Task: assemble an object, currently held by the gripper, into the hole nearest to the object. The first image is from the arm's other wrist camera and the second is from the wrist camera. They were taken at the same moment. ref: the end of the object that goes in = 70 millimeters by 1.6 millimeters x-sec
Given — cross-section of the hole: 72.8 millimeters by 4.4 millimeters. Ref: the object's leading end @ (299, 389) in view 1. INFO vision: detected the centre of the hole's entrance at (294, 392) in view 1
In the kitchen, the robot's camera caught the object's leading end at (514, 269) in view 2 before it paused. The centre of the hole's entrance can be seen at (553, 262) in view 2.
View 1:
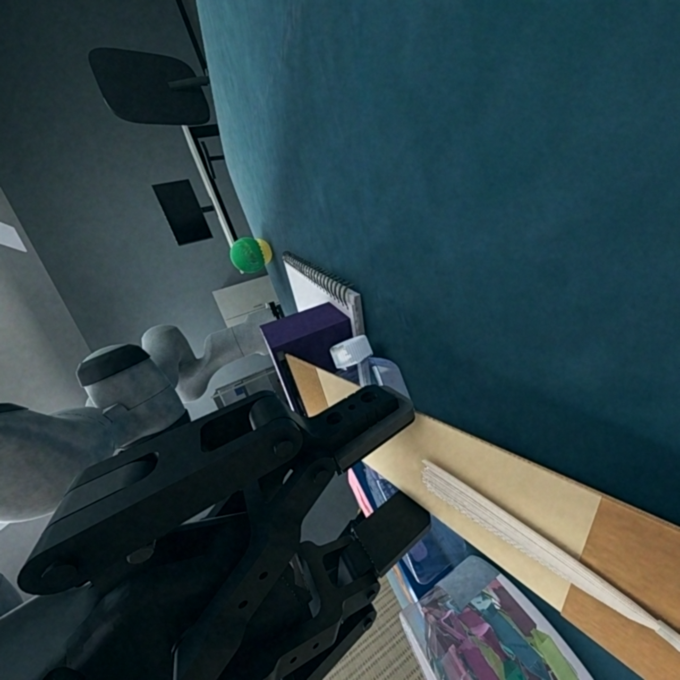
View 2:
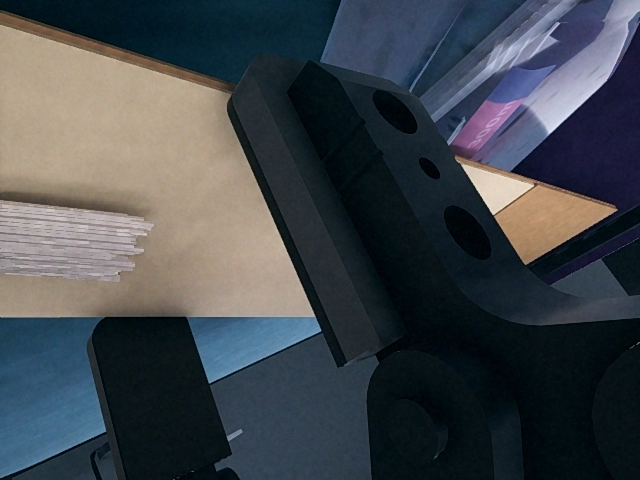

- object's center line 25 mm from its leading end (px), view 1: (316, 401)
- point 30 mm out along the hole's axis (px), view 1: (305, 415)
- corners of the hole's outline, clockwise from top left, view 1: (279, 360), (285, 358), (306, 417), (301, 419)
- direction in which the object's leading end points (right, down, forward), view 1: [-0.64, -0.18, 0.75]
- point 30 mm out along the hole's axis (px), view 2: (533, 271)
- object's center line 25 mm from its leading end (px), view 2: (467, 264)
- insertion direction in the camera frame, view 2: [0.58, -0.05, 0.81]
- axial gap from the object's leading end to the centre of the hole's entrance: 10.3 mm
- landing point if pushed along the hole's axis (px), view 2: (521, 266)
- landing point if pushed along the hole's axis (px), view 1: (295, 382)

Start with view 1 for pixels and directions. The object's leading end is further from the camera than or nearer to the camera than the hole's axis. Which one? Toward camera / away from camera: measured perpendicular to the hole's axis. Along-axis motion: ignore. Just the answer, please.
nearer

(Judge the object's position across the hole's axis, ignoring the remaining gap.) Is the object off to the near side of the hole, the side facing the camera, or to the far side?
near

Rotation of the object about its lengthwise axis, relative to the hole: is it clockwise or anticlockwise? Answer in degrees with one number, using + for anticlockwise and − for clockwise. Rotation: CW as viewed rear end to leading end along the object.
-1

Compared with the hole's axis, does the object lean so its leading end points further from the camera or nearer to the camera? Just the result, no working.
further

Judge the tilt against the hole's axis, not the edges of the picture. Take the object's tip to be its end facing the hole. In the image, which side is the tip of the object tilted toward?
Left

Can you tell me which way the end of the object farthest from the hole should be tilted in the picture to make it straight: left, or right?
Left

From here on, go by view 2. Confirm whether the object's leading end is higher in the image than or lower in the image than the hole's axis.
lower
